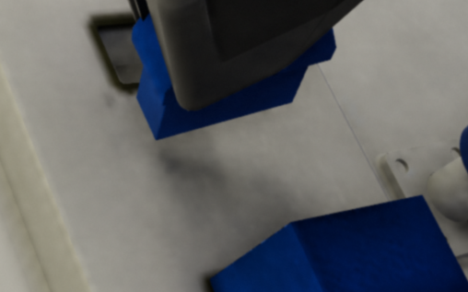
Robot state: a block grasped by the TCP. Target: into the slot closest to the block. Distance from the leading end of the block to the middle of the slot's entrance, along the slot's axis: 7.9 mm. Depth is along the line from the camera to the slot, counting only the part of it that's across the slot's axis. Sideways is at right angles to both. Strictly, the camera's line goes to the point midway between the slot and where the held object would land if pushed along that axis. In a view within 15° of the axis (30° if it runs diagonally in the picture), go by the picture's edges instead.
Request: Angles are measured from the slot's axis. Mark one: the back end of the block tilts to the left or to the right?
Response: left

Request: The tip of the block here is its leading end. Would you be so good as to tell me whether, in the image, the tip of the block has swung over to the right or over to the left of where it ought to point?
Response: It has swung 17° over to the right.

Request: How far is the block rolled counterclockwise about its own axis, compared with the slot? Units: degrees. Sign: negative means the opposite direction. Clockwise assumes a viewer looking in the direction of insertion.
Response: -3

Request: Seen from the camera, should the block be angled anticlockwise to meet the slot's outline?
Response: Yes

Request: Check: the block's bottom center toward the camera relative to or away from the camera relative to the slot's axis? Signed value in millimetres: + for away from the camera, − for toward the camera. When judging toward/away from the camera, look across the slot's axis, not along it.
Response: -9.9

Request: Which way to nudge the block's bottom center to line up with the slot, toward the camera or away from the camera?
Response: away

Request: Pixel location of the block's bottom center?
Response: (214, 99)

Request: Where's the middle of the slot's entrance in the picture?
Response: (171, 48)

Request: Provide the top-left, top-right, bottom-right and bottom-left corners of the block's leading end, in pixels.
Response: (134, 97), (270, 60), (294, 102), (155, 141)

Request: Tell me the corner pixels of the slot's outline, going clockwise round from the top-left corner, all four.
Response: (95, 25), (216, 16), (243, 69), (121, 83)

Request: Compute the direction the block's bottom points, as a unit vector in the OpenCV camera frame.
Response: [-0.04, 0.53, 0.85]

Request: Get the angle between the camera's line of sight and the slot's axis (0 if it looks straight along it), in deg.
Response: 48

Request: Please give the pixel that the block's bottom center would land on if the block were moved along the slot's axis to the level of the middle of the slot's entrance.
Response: (180, 132)

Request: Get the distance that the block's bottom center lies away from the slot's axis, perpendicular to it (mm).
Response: 12.9
